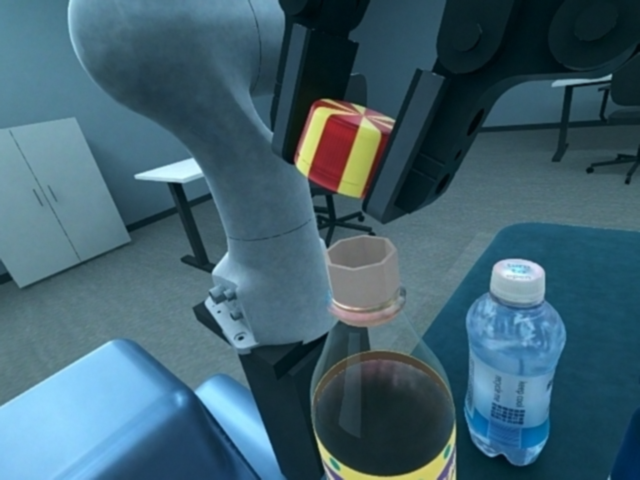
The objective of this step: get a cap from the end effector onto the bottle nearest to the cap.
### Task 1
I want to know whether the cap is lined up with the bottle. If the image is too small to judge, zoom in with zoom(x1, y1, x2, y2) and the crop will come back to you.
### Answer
zoom(250, 80, 480, 310)
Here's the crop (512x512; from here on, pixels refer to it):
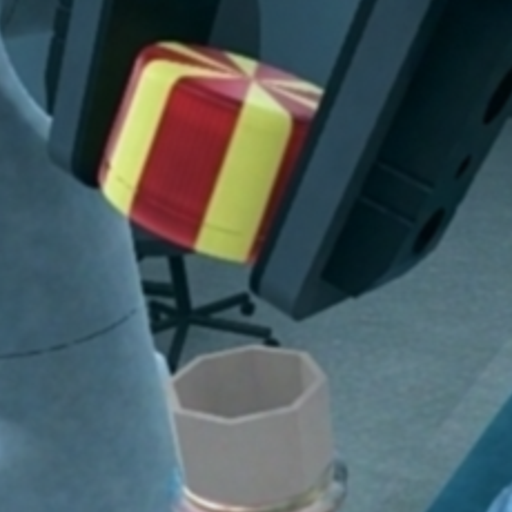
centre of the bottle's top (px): (242, 380)
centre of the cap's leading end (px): (208, 207)
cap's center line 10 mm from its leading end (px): (231, 139)
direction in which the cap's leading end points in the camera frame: [-0.27, 0.80, 0.54]
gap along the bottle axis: 28.8 mm
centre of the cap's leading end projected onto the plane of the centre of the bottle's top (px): (234, 386)
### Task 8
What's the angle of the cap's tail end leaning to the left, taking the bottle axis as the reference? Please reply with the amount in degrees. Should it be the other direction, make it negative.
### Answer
-26
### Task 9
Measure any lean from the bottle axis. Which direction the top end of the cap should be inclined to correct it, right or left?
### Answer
It should be inclined to the left.
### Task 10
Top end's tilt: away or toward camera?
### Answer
toward
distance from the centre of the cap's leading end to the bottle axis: 2.3 mm
